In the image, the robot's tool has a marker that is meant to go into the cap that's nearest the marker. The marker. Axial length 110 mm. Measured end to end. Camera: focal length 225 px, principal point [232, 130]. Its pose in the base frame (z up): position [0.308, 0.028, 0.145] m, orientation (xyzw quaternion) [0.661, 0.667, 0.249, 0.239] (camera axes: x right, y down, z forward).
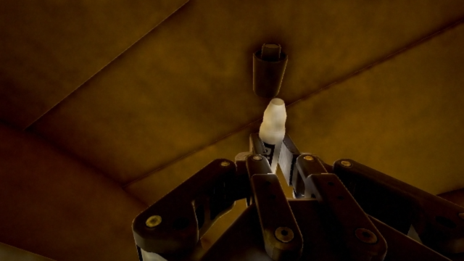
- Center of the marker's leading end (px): [277, 101]
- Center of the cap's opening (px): [265, 91]
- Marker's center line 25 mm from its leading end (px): [272, 132]
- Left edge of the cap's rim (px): [253, 89]
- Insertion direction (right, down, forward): [0.01, -0.76, -0.65]
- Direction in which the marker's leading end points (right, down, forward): [0.02, -0.75, -0.66]
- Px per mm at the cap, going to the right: 1.6
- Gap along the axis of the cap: 5.3 mm
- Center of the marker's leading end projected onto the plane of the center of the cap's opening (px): [278, 94]
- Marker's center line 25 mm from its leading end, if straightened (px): [272, 132]
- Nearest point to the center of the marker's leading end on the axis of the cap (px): [264, 98]
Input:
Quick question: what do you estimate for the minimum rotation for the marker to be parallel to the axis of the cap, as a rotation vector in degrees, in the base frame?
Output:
[0, -1, 0]
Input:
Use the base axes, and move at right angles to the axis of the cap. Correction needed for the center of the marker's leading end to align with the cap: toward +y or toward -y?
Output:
-y
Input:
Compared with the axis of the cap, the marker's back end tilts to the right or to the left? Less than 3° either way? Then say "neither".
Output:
neither
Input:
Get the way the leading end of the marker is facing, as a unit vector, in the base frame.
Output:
[-1.00, 0.00, 0.02]
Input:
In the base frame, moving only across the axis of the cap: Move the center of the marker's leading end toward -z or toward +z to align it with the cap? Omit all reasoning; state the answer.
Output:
-z
